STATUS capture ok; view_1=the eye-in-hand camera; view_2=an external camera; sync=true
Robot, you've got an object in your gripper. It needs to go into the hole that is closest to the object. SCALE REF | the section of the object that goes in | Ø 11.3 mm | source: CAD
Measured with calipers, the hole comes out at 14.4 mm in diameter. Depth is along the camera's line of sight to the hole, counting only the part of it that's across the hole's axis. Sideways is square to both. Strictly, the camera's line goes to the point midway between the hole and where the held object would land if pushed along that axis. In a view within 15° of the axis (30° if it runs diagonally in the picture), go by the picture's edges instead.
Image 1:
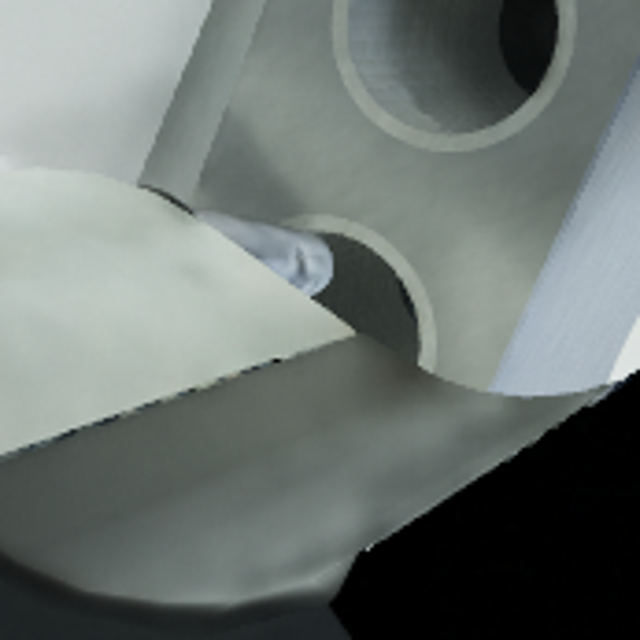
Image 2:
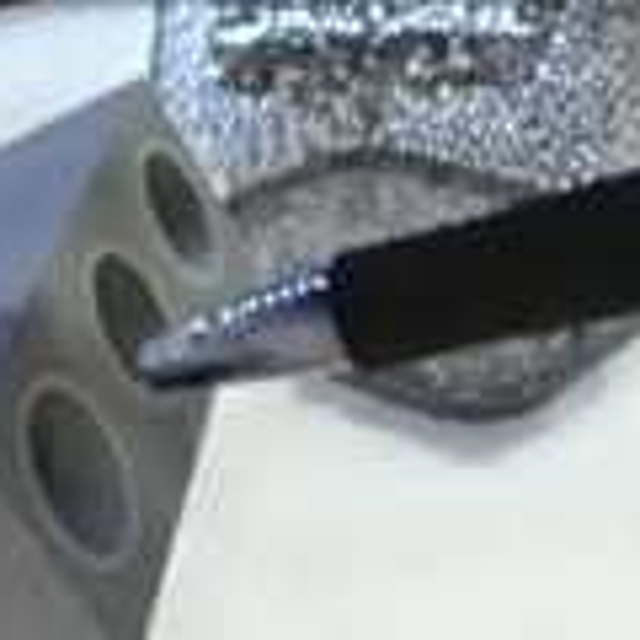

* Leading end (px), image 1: [306, 263]
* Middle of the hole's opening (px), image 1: [321, 334]
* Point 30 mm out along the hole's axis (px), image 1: [91, 422]
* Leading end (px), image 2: [150, 369]
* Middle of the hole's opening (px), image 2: [136, 325]
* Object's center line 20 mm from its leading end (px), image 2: [358, 312]
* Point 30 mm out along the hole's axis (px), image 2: [434, 201]
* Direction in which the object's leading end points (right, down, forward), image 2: [-0.91, 0.17, 0.38]
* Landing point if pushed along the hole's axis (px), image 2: [142, 372]
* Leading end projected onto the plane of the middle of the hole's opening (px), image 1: [311, 262]
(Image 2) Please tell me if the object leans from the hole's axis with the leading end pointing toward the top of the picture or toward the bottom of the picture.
Up
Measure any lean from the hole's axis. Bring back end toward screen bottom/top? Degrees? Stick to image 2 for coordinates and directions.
Toward screen top, 6°
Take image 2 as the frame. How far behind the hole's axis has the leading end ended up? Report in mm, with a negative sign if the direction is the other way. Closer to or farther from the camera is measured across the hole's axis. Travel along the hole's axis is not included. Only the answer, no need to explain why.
-2.8
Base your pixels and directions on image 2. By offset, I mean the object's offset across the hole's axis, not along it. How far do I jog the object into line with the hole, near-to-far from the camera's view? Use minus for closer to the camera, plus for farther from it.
+2.8 mm
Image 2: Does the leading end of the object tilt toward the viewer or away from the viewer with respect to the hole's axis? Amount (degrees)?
2 degrees toward
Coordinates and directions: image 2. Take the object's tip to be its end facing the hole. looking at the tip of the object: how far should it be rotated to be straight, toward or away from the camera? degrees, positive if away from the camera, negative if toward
+2°
